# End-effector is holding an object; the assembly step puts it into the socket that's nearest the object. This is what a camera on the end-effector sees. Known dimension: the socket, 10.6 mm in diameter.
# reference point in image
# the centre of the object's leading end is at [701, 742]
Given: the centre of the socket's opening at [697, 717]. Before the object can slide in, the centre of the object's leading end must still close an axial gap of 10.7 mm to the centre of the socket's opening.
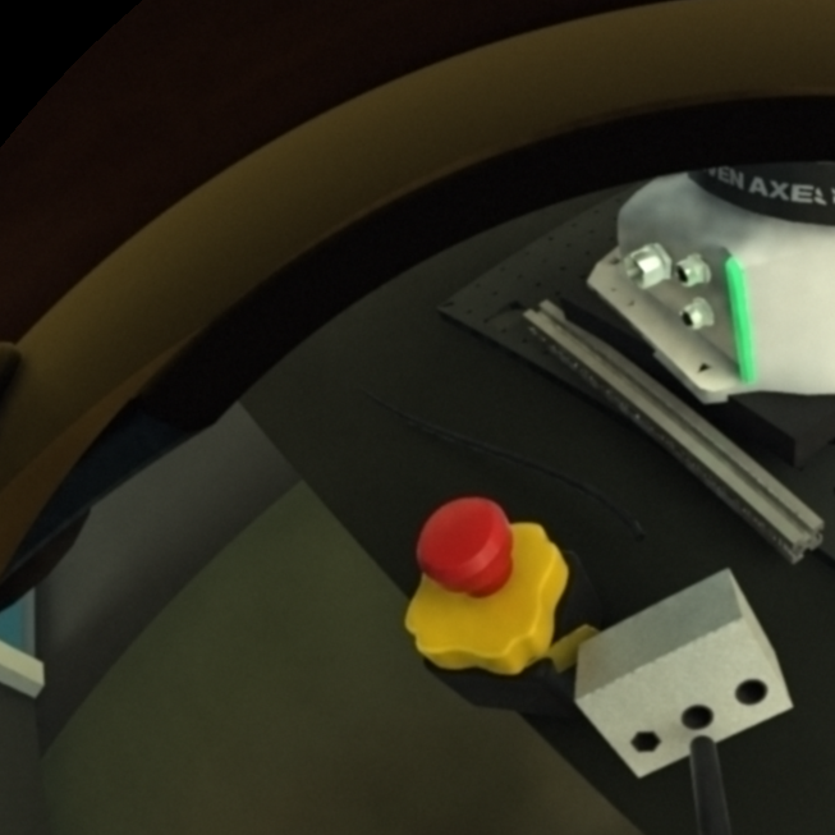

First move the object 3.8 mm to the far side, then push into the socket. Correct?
Not yet. That move goes the wrong way. Tilt the object's rear end 6.9° to the far side, pivoting on its leading end. Shift the object 3.8 mm to the near side. Then slide it straight in.
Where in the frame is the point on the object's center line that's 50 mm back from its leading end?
[714, 831]
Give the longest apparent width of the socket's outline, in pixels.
27 px
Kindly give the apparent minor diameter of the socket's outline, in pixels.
21 px
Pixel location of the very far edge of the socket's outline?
[699, 727]
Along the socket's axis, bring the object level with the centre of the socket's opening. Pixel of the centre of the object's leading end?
[699, 724]
